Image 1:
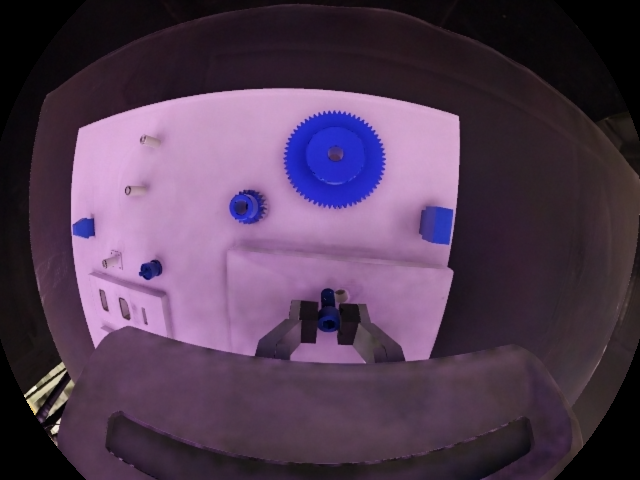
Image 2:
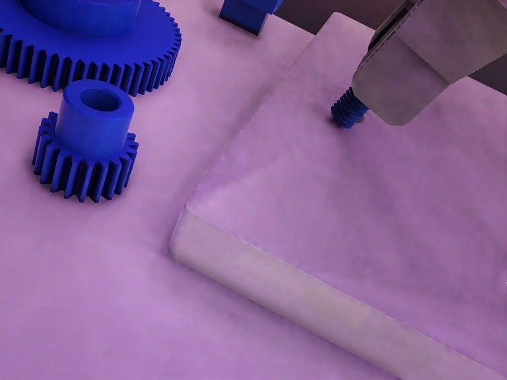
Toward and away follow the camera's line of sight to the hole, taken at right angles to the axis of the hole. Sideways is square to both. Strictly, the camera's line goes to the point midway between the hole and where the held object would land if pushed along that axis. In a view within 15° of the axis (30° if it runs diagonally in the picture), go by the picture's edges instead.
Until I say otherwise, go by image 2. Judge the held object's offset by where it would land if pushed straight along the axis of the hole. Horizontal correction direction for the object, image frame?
right
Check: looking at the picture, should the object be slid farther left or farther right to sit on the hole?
Farther right
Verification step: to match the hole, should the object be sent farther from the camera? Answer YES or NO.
YES
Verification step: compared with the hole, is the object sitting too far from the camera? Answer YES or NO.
NO
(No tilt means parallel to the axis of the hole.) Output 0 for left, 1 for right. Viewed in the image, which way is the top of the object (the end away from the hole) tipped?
1
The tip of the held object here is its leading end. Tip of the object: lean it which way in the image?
Right
